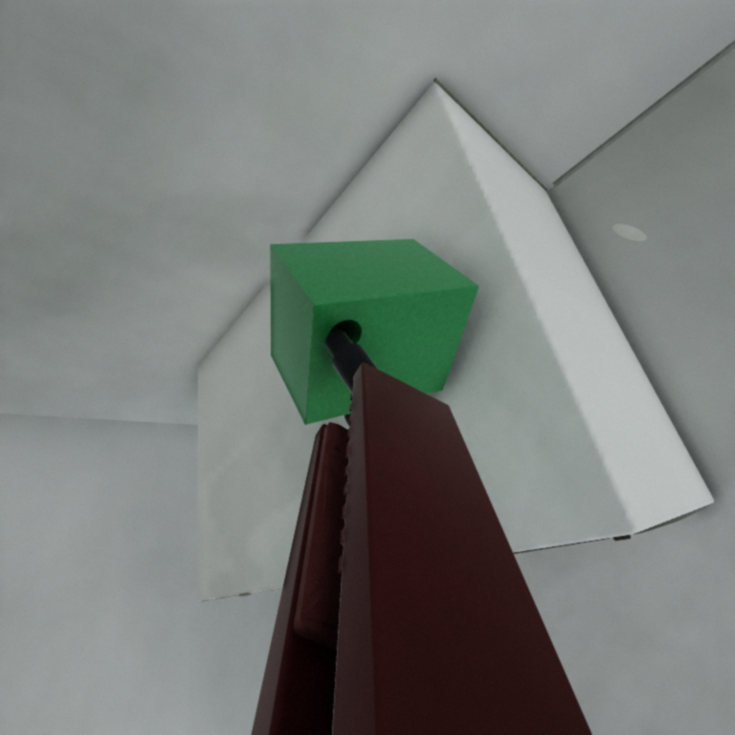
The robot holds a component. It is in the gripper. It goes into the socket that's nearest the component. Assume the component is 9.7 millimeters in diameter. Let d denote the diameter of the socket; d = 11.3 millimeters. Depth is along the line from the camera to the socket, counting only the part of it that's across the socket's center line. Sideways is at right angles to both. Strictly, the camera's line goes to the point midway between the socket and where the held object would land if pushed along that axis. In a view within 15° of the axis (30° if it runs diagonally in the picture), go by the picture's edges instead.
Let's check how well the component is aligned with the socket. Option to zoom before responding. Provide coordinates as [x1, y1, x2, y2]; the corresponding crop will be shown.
[280, 310, 380, 410]
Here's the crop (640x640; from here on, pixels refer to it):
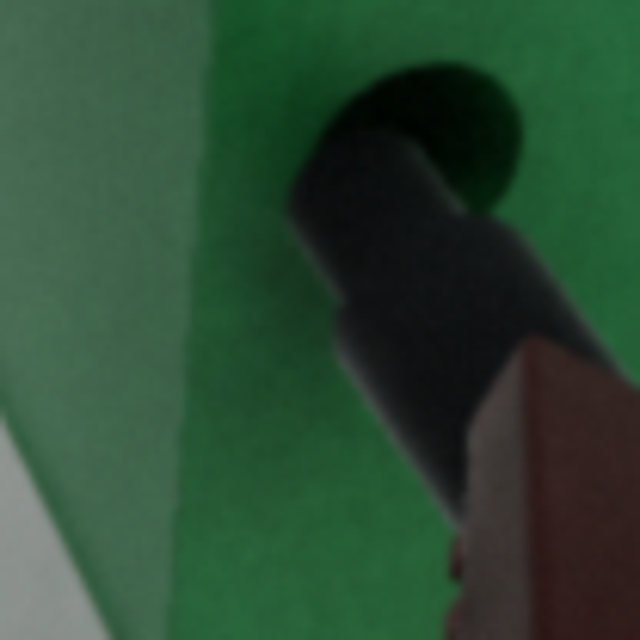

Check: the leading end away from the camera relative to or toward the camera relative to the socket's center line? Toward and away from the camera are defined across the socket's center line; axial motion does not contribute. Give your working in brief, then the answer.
Leading end at (356, 193), socket at (414, 167)
Gap along the axis ≈ 2.1 mm
Pushed straight in, it lands at (339, 168)
Its miss has a component of 43.3 px toward the camera
Scale that way ≈ 16.02 px/mm
Offset = 43.3 / 16.02 = 2.7 mm
Final answer: toward

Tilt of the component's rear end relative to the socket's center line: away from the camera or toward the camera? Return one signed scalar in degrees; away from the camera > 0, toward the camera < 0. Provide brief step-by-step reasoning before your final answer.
Leading end at (356, 193)
10 mm back along its center line: (447, 320)
If it were straight, that would be at (448, 321)
The difference has a component of 1.4 px toward the camera
At about 16.23 px/mm, that's 1.4 / 16.23 = 0.1 mm
Its rear end leans asin(0.1 / 10) = 1° that way, so its leading end points away from the camera
Final answer: -1

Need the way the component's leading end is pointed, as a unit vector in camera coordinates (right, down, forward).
[-0.44, -0.59, 0.67]
